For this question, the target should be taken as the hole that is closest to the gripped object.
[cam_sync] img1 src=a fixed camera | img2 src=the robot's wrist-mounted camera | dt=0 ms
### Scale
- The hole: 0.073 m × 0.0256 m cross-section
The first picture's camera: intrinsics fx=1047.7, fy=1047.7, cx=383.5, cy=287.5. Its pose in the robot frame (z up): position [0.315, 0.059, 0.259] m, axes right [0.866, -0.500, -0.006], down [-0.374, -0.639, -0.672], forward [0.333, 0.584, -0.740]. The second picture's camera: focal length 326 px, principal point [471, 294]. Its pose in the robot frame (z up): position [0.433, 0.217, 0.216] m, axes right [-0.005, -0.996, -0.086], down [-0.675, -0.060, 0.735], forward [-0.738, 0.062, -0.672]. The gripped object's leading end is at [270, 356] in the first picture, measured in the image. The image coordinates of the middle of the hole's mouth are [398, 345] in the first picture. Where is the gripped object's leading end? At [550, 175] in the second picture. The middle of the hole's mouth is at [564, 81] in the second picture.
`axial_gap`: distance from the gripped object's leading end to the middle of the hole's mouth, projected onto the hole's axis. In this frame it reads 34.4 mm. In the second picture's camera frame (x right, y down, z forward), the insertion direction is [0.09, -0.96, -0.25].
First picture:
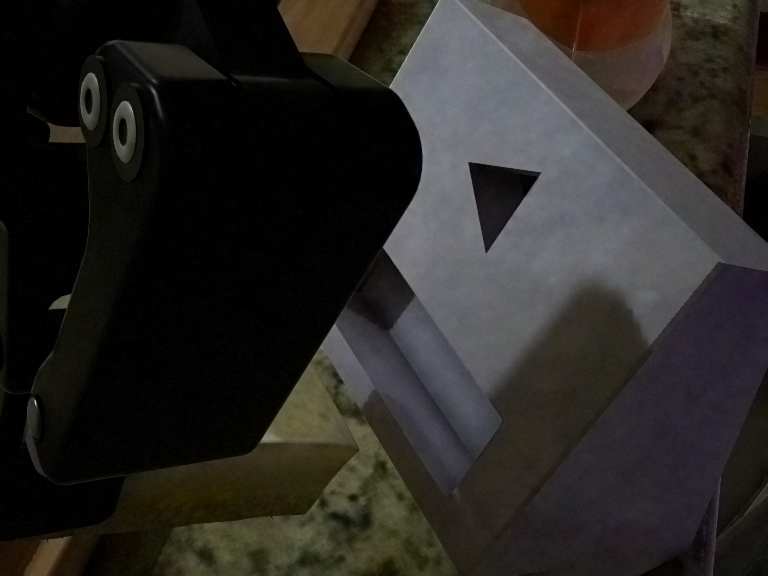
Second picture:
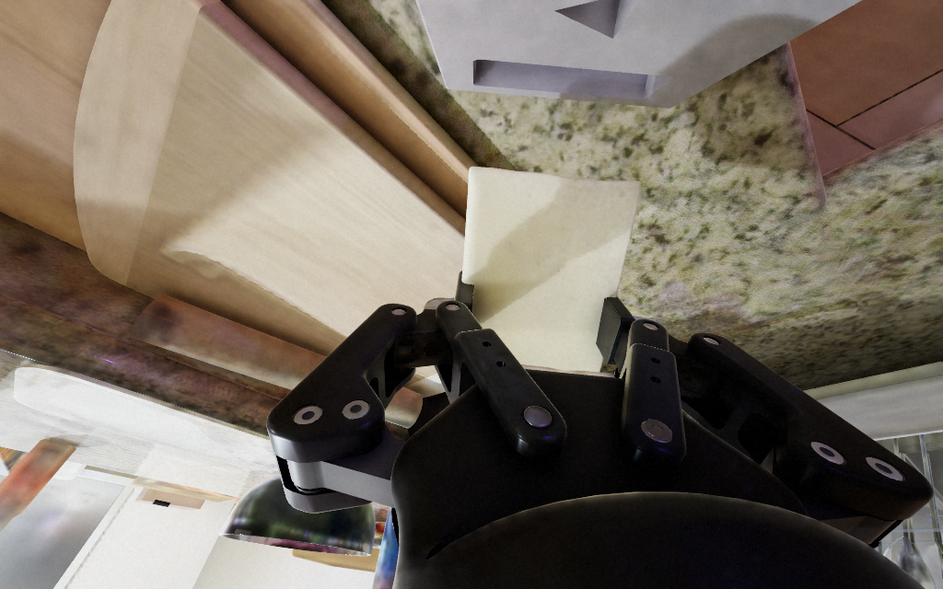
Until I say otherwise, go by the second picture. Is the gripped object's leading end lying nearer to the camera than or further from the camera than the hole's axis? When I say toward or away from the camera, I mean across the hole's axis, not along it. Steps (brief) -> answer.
The second picture: leading end at [550, 175], hole at [564, 81]
The first picture: leading end at [270, 356], hole at [398, 345]
Let g be the gap along the axis, d the offset away from the second picture's camera, and s the offset to the right in the second picture
s ≈ -0.1 mm
In the second picture it looks 34.2 mm out along the axis: 0.94 g + 0.33 d = 34.2
In the first picture it looks 4.3 mm across the axis (down is positive): 0.85 d + 0.52 s = 4.3
Solving: g = 34.6 mm, d = 5.1 mm
Final answer: further

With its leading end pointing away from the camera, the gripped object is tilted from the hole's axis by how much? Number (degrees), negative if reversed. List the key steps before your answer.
If it were straight, the gripped object would be seen about 84° from end-on
It's seen about 84° from end-on
Its tail end leans 84 - 84 = 0°
Final answer: 0

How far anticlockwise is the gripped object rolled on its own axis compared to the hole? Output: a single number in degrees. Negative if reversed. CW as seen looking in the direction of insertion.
-1

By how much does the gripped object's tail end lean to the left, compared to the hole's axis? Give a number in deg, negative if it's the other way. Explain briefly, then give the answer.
Leading end at [550, 175]
50 mm back along its center line: [534, 287]
If it were straight, that would be at [534, 287]
The difference has a component of 0.6 px to the right
At about 2.15 px/mm, that's 0.6 / 2.15 = 0.3 mm
Its tail end leans asin(0.3 / 50) = 0° that way
Final answer: 0
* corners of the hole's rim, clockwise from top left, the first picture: [356, 210], [506, 419], [445, 500], [311, 286]
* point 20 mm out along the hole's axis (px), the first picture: [332, 340]
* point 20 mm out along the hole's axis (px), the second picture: [556, 136]
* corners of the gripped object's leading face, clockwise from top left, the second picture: [469, 165], [643, 180], [620, 184], [471, 171]
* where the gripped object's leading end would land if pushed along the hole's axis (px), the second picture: [563, 85]
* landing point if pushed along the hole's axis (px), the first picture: [389, 362]
